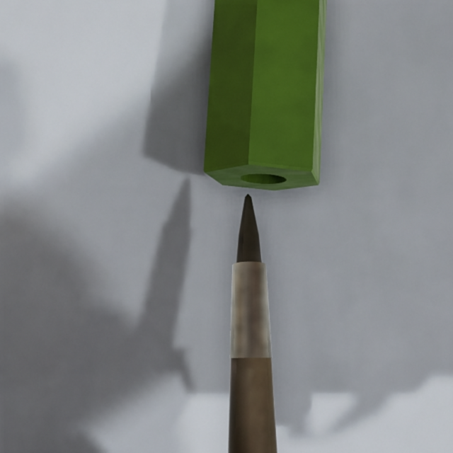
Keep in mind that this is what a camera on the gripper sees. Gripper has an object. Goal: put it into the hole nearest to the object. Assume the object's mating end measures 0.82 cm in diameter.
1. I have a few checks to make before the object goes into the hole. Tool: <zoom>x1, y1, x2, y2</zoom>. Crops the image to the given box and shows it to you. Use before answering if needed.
<zoom>190, 130, 370, 310</zoom>
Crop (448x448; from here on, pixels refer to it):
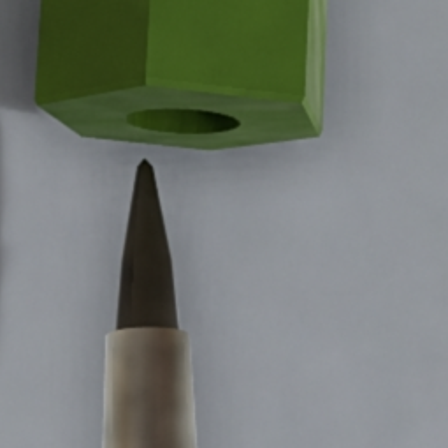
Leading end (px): [144, 157]
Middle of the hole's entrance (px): [182, 121]
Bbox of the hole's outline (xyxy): [124, 108, 240, 133]
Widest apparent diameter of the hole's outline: 116 px
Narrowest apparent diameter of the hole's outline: 25 px
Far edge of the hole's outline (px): [180, 133]
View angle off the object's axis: 71°
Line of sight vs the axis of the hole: 78°
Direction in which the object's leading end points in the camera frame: [-0.01, -0.96, 0.27]
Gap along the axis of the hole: 3 mm
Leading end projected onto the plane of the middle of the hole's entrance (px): [146, 128]
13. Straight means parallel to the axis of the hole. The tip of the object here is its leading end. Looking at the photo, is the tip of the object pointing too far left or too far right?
It's pointing too far left.
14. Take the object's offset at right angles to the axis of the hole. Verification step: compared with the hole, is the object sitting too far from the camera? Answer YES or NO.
YES
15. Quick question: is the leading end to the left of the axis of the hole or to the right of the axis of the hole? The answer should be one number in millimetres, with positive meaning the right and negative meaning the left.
-3
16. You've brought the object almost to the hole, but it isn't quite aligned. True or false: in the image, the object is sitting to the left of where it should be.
True
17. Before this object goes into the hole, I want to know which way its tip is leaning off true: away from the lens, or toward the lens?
Away from the lens
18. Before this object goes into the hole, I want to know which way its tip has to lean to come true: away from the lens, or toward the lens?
Toward the lens
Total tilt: 10°
